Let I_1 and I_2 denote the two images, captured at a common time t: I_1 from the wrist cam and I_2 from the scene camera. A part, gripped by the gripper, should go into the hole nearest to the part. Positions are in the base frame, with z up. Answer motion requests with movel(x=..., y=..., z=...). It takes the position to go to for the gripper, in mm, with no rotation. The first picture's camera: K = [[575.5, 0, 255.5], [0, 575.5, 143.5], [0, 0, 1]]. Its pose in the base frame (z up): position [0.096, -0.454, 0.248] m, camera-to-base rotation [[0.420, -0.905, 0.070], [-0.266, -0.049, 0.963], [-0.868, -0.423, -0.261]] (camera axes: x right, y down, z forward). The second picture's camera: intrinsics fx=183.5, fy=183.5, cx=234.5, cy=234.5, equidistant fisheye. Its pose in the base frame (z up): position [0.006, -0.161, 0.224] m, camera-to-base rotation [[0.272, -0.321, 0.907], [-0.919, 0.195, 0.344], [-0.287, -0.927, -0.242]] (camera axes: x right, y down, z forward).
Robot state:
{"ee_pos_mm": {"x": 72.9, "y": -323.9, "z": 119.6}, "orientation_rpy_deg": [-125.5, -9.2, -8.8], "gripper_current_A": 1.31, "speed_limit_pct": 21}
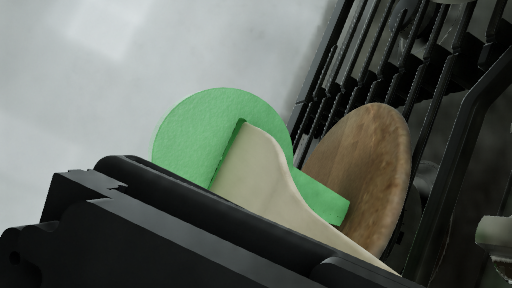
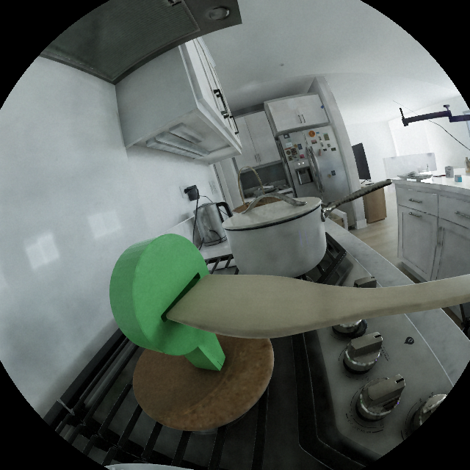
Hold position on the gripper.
movel(x=72.9, y=-323.9, z=119.6)
